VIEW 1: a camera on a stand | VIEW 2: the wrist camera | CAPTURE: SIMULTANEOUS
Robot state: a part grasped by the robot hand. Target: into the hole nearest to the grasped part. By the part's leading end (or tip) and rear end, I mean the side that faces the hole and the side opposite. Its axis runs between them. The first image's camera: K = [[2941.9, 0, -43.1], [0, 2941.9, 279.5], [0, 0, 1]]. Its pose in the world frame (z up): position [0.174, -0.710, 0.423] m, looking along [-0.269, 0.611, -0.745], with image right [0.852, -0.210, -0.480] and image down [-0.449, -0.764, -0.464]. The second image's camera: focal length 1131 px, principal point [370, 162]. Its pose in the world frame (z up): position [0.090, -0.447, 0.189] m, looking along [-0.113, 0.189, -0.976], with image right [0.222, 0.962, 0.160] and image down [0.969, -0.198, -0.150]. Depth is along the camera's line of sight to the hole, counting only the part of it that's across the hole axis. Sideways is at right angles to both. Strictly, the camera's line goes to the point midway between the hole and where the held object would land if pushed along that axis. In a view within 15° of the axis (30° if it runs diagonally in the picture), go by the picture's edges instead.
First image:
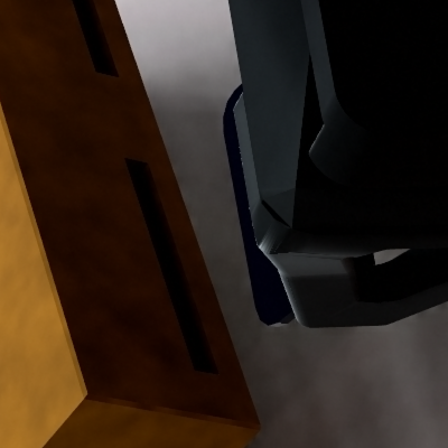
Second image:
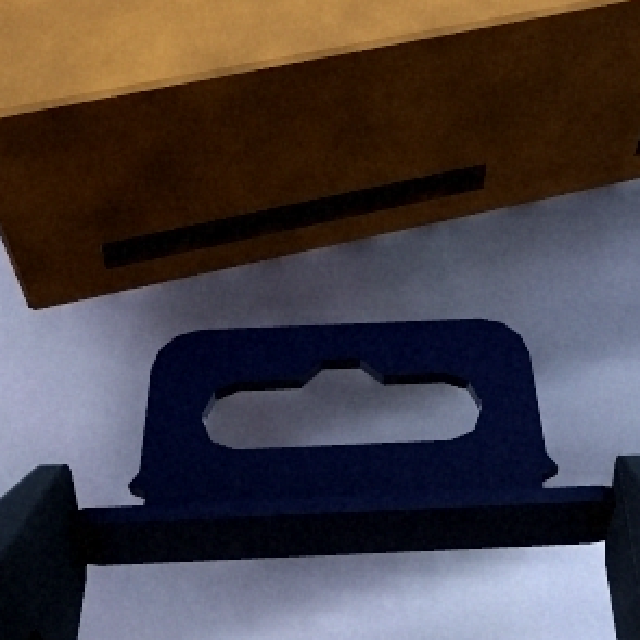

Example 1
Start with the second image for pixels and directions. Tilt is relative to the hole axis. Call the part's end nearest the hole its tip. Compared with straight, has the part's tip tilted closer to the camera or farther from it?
Farther from the camera.
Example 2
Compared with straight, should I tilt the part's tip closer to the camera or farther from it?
Closer to the camera.
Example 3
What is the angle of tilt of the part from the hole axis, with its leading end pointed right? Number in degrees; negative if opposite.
12.6
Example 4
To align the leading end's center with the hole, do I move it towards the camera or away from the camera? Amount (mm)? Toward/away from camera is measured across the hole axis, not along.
towards, 7.7 mm
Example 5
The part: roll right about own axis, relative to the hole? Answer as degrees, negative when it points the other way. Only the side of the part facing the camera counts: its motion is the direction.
-1.3
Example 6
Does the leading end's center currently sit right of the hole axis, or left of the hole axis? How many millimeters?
right, 0.6 mm
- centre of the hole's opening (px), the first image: [170, 263]
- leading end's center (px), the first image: [243, 219]
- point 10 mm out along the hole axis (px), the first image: [204, 223]
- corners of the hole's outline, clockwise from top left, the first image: [124, 157], [148, 163], [219, 374], [194, 370]
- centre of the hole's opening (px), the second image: [300, 215]
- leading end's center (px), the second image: [340, 328]
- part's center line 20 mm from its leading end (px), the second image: [344, 494]
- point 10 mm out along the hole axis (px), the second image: [322, 288]
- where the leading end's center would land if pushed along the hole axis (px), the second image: [316, 250]
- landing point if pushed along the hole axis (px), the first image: [206, 263]
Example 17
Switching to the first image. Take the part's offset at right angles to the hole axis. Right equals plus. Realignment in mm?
-4.3 mm
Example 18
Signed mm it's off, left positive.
-4.3 mm
